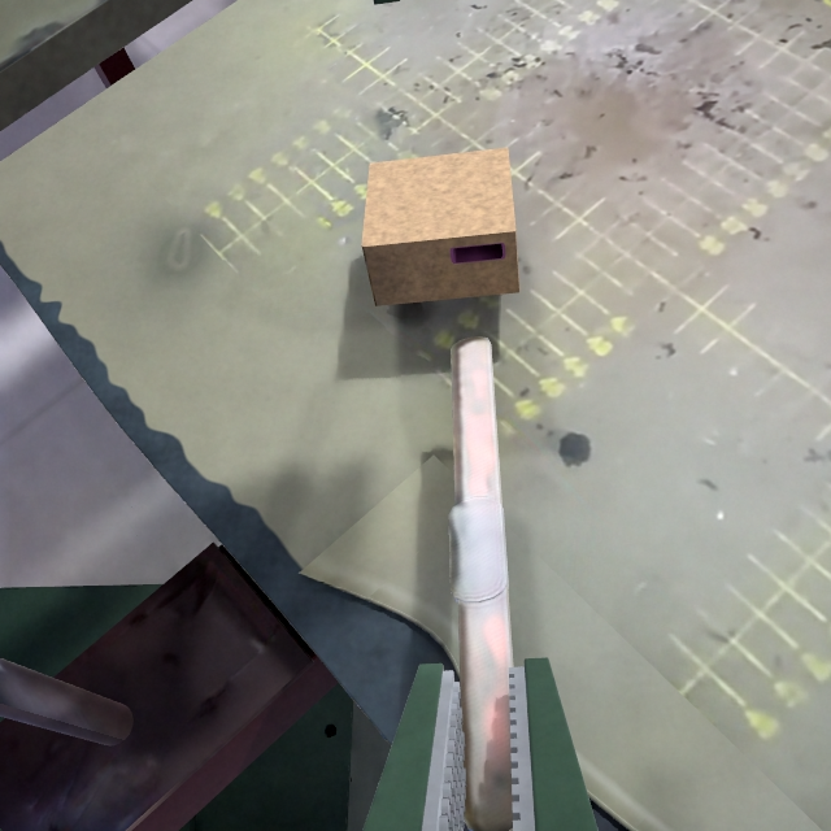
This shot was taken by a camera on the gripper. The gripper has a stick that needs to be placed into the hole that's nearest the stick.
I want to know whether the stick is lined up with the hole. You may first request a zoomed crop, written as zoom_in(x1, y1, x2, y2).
zoom_in(270, 170, 600, 500)
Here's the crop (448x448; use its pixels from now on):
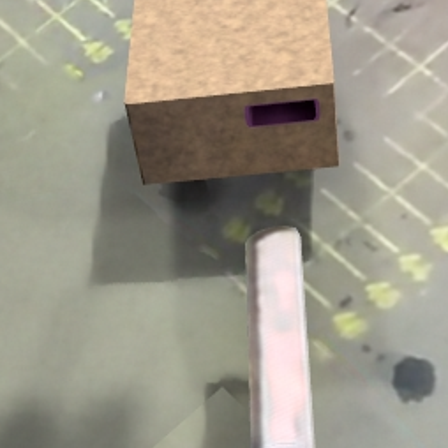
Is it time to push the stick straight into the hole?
Not yet. Swing the stick's rear end 3 degrees toward the camera, pivoting on its leading end. Twist it 9 degrees clockwise, as seen from its rear end. Shift the stick 3.0 mm right and 9.6 mm toward the camera. Then guide it straight in.
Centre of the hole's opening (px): (282, 113)
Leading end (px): (272, 230)
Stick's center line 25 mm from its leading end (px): (276, 325)
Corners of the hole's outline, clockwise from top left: (247, 106), (314, 99), (316, 119), (250, 126)
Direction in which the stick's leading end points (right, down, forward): [0.01, -0.77, 0.63]
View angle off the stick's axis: 46 degrees
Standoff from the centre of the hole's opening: 25.1 mm
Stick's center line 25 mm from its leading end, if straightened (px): (275, 321)
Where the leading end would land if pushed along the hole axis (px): (269, 149)
